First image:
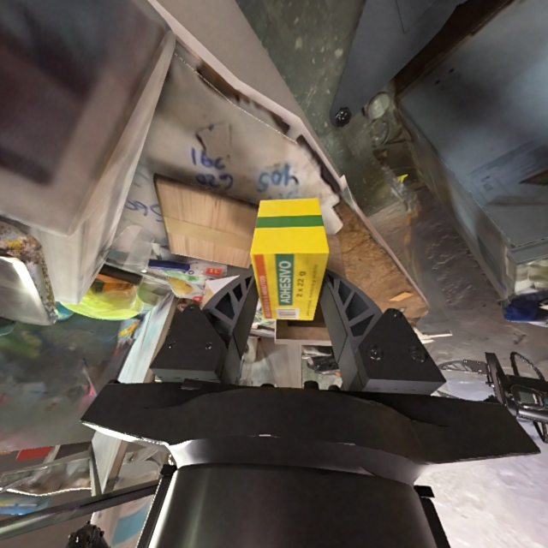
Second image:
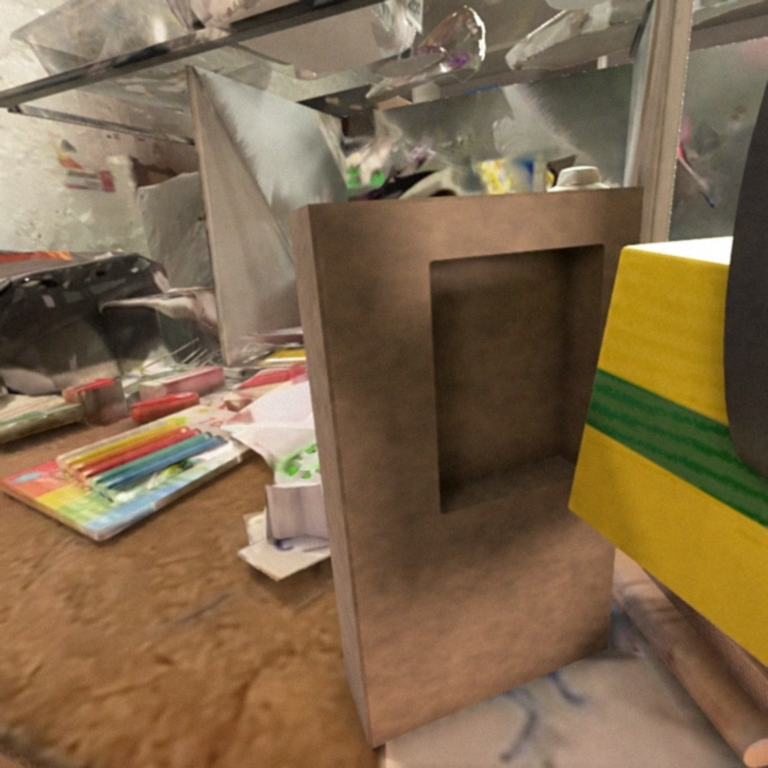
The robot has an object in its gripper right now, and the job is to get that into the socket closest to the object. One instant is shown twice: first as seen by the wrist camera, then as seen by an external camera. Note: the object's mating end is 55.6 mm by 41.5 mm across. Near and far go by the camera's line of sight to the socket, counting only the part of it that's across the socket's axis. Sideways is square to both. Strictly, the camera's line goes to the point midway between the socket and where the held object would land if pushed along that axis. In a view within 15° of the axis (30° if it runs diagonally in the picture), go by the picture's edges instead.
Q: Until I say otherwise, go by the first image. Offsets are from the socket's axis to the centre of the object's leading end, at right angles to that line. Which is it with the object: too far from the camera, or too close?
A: Too close to the camera, 9.8 mm.
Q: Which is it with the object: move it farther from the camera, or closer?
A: Move it farther from the camera, 9.8 mm.
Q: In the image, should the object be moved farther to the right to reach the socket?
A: Yes
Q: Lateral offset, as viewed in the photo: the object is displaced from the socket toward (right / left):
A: Left
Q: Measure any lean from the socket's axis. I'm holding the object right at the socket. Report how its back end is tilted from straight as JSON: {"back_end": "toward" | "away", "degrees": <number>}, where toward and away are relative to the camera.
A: {"back_end": "away", "degrees": 6.1}
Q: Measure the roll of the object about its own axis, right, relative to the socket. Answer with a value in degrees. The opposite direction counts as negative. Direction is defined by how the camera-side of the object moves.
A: -1.1
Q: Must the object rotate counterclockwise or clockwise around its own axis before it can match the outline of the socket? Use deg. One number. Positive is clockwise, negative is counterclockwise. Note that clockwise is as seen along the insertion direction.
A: -1.1
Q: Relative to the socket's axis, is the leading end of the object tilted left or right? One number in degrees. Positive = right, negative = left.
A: 9.2
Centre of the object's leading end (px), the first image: (288, 292)
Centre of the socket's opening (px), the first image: (308, 298)
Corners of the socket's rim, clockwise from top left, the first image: (287, 273), (326, 275), (333, 328), (287, 326)
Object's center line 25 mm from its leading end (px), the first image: (287, 275)
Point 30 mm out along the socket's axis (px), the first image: (315, 285)
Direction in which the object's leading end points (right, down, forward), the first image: [0.07, 0.64, 0.76]
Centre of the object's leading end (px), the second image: (659, 375)
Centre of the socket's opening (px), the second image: (521, 381)
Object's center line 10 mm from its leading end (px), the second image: (706, 393)
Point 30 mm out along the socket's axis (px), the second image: (625, 424)
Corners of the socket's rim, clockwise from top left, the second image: (428, 260), (604, 243), (591, 473), (440, 515)
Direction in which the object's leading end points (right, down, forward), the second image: [-0.45, -0.38, 0.81]
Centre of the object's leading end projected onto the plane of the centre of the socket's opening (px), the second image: (600, 358)
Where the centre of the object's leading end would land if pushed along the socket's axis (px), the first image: (286, 299)
